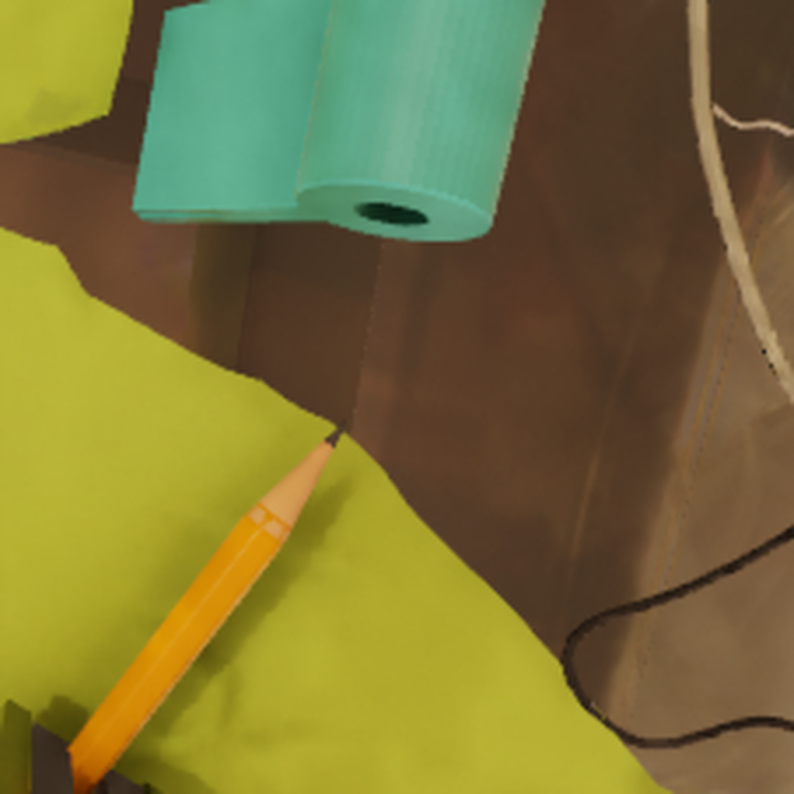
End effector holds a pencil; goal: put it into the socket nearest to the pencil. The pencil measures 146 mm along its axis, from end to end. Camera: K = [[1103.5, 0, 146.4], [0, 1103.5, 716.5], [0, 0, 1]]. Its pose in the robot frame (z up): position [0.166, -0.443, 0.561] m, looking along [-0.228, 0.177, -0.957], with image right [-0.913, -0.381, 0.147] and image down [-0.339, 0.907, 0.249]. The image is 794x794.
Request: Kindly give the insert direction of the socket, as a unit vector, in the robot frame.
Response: [0.21, -0.98, 0.00]
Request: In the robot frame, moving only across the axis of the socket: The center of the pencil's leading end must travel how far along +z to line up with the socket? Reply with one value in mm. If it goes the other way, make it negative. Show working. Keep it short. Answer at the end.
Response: Move right ≈ 0.0 mm, along [-0.93, -0.20, 0.31]
Move farther from the camera ≈ 0.4 mm, along [-0.30, -0.06, -0.95]
z: 0.0 × 0.31 + 0.4 × -0.95 = -0.4 mm
Final answer: -0.4
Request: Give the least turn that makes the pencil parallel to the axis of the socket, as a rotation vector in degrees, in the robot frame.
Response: [10, 2, 24]
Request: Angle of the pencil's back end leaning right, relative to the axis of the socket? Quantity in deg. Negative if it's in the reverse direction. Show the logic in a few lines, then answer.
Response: Leading end at [346, 421]
50 mm back along its center line: [135, 698]
If it were straight, that would be at [271, 765]
The difference has a component of 147.7 px left
At about 6.69 px/mm, that's 147.7 / 6.69 = 22.1 mm
Its back end leans asin(22.1 / 50) = 26° that way, so its leading end points right
Final answer: -26
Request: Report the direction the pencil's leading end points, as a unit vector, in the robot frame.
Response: [-0.21, -0.96, 0.16]
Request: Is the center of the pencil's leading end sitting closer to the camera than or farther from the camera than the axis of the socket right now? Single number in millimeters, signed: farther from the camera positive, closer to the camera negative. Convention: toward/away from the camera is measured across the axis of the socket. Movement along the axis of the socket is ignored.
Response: -0.4
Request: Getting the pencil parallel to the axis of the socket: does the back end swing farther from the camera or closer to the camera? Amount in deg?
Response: Closer, 2°
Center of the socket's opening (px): [390, 214]
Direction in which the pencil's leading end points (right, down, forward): [0.59, -0.76, -0.28]
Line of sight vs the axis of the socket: 77°
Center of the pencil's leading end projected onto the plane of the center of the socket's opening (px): [391, 214]
